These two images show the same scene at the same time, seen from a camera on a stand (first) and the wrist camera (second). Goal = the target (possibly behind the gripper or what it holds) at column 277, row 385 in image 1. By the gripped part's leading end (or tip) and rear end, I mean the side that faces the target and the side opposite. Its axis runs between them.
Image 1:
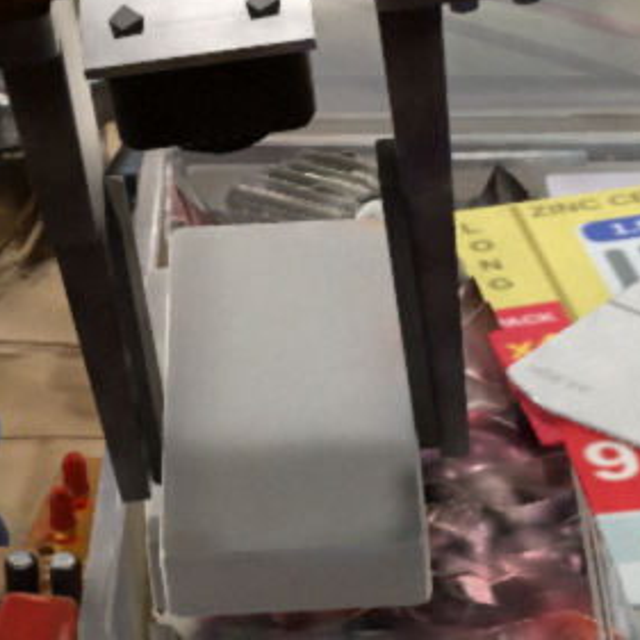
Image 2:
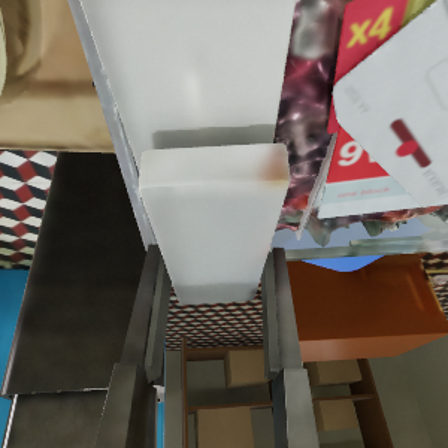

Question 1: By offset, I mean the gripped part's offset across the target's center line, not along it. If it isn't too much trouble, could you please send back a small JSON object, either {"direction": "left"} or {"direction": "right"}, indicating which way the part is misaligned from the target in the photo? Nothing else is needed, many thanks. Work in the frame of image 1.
{"direction": "right"}
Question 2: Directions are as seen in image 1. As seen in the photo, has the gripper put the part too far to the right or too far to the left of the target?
It has put it too far to the right.
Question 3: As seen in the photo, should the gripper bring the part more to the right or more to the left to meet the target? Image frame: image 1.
It should bring it more to the left.
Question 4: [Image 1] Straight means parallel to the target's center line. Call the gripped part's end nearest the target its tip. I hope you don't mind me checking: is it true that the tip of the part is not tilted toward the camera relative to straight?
Yes
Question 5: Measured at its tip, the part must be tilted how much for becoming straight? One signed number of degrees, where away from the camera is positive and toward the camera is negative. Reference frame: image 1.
-4°
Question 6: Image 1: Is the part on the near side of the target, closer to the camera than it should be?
Yes
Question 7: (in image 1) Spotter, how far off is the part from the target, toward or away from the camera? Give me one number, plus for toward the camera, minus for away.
+30.1 mm
